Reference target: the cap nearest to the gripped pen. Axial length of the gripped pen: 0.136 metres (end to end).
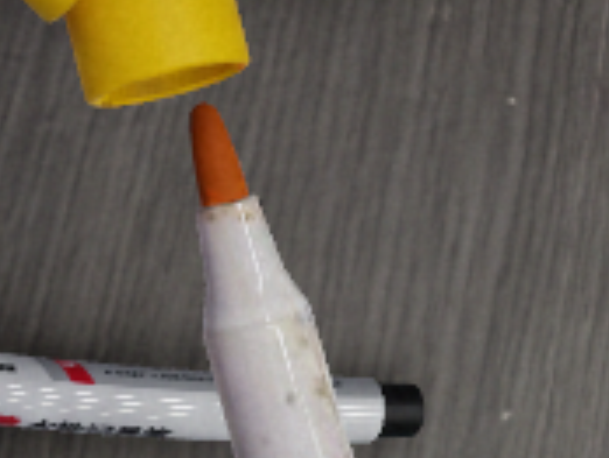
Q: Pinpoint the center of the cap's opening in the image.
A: (169, 85)

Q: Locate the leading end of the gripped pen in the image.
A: (201, 103)

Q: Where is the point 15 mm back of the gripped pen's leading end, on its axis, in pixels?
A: (251, 303)

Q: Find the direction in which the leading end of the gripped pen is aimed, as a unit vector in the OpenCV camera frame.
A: [-0.24, -0.96, 0.12]

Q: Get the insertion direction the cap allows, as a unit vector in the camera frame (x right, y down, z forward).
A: [-0.27, -0.94, 0.19]

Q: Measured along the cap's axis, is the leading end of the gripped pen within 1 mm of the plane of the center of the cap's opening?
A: yes

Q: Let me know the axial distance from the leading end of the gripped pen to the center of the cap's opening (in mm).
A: 0.6 mm

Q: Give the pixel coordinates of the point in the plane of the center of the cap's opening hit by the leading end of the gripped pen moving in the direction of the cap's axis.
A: (198, 95)

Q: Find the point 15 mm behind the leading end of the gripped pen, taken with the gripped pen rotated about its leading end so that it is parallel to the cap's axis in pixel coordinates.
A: (256, 304)

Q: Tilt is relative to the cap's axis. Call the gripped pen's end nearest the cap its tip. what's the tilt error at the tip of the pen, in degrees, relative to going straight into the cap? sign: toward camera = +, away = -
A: +4°

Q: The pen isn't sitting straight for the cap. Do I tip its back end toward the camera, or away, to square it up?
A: Toward

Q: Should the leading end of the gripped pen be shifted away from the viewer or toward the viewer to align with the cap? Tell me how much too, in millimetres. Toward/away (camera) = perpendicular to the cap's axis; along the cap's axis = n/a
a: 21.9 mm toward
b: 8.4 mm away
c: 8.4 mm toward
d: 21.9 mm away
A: c

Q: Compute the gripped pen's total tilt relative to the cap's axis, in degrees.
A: 4 degrees
